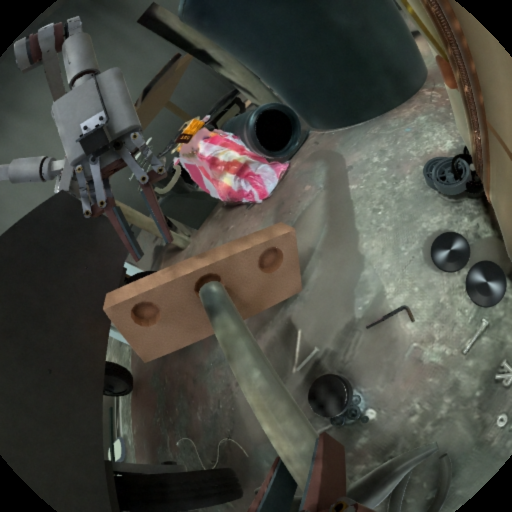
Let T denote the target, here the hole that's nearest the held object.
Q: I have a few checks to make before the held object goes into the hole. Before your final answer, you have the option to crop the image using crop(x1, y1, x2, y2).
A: crop(170, 240, 290, 360)
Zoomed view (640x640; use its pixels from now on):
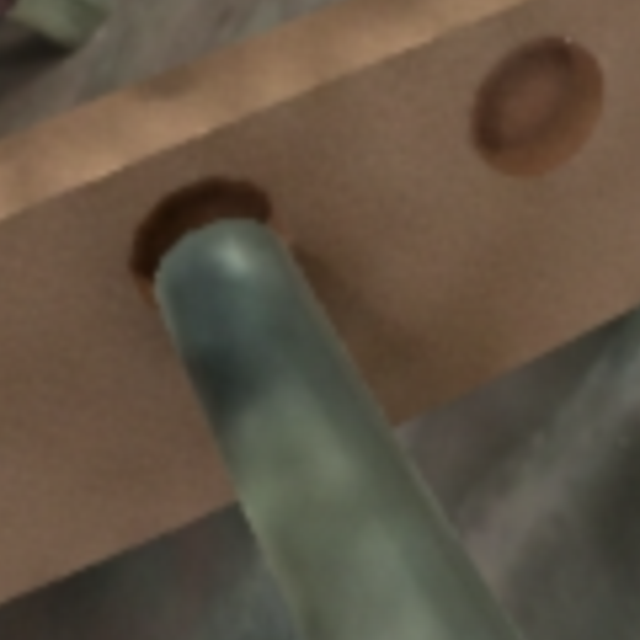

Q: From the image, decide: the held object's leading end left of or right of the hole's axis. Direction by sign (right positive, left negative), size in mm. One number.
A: -0.1

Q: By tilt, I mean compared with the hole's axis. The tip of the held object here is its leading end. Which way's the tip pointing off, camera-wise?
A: Toward the camera.

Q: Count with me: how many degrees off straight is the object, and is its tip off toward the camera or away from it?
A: 11 degrees, toward the camera.

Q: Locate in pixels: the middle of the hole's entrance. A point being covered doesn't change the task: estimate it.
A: (211, 252)

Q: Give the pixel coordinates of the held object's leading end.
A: (219, 269)

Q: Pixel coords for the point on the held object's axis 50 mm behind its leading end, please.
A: (308, 463)

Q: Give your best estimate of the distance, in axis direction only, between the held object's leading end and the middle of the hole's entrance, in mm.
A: 6.3 mm

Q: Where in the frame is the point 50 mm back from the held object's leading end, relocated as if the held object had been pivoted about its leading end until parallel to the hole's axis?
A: (304, 423)

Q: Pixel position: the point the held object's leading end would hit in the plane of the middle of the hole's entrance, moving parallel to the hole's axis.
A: (211, 253)
